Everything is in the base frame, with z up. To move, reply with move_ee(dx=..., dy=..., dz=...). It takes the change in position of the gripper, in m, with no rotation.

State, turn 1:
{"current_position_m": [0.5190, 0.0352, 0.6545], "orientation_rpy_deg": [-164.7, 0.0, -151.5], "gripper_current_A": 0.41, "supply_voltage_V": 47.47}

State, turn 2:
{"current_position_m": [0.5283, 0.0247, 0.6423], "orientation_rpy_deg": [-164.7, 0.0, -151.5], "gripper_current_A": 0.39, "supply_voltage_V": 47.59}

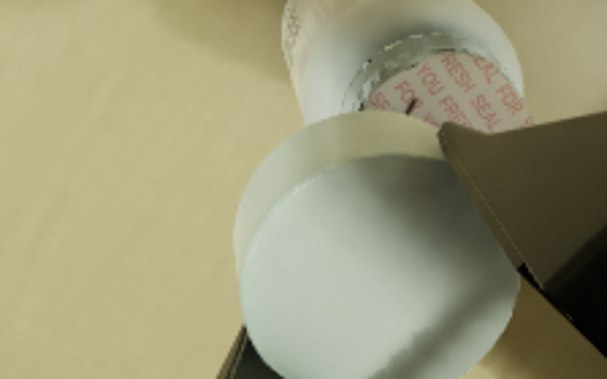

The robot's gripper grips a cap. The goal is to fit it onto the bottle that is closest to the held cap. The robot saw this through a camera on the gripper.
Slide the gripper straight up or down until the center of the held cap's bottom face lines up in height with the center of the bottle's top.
move_ee(dx=0.0000, dy=0.0000, dz=-0.0227)
